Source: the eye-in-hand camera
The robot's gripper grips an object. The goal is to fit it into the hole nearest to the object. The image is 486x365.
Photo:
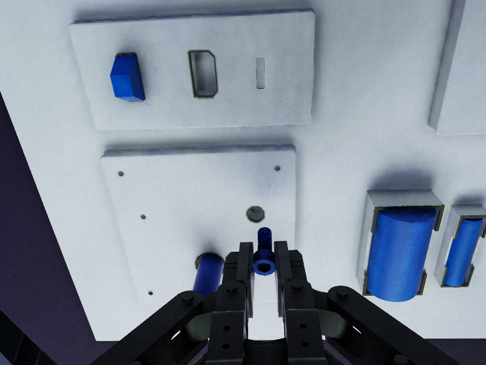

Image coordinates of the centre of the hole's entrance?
(255, 214)

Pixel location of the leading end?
(264, 231)

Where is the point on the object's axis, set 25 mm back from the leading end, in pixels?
(264, 263)

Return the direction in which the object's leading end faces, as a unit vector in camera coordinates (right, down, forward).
[0.03, -0.70, 0.71]

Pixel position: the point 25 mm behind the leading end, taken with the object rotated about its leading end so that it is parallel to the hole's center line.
(264, 257)

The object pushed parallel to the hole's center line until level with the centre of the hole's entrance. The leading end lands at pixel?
(264, 214)

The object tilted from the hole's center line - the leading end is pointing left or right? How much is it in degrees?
Left, 1°

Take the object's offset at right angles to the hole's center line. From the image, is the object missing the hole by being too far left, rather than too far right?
No

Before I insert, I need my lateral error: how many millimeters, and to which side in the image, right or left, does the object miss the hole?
5.5 mm, right

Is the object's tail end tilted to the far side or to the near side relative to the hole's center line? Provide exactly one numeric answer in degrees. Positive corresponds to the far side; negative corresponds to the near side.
10

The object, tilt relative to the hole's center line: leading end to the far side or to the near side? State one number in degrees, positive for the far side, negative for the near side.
-10
